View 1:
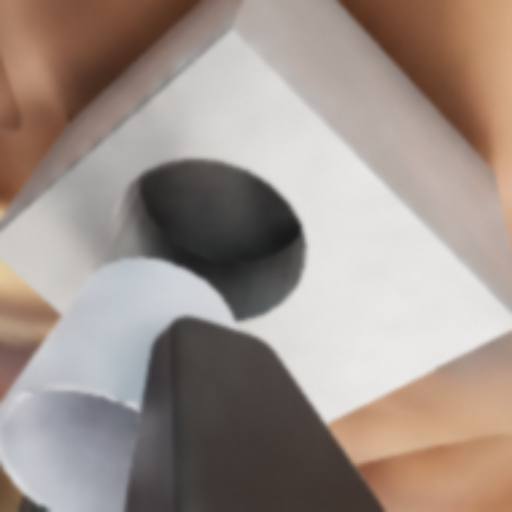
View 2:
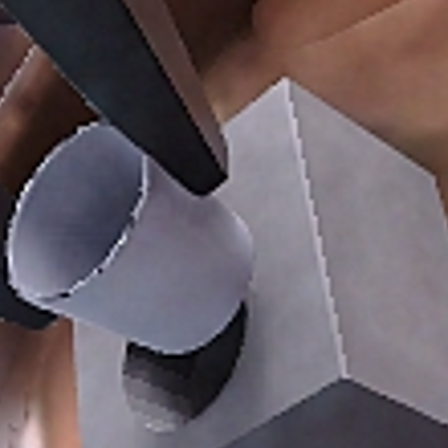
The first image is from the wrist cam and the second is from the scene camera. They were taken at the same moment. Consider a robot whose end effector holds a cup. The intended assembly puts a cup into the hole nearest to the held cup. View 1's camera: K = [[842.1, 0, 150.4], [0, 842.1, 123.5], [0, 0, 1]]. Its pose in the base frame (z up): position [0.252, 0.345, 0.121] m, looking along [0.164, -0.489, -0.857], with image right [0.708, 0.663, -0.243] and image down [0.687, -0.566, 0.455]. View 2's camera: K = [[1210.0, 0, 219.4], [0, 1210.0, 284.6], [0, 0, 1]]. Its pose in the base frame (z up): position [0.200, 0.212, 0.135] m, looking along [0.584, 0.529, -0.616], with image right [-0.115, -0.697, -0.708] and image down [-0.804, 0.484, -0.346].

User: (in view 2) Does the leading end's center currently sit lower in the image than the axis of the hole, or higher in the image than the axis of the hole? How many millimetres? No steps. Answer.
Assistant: higher, 7.2 mm
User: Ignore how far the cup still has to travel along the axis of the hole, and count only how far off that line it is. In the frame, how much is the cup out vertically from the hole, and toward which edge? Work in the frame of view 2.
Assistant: 7.2 mm, toward the top edge
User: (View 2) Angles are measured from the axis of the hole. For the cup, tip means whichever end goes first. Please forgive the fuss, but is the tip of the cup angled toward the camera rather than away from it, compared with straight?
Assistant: No
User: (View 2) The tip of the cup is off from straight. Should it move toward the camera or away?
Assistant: toward
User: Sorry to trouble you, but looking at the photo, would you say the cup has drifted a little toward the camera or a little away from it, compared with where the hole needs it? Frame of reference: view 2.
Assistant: toward
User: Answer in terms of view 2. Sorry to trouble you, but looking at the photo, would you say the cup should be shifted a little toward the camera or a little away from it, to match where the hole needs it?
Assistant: away
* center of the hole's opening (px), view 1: [206, 244]
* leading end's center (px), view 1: [158, 320]
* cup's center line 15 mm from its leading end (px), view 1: [114, 429]
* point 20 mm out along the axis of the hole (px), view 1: [165, 372]
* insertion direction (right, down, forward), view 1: [0.24, -0.45, 0.86]
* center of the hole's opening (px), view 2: [182, 343]
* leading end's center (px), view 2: [196, 282]
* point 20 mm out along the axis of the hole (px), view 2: [51, 286]
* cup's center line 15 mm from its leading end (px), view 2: [104, 227]
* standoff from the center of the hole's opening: 5.2 mm
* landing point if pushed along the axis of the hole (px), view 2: [227, 298]
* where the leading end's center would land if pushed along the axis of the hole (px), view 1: [168, 290]
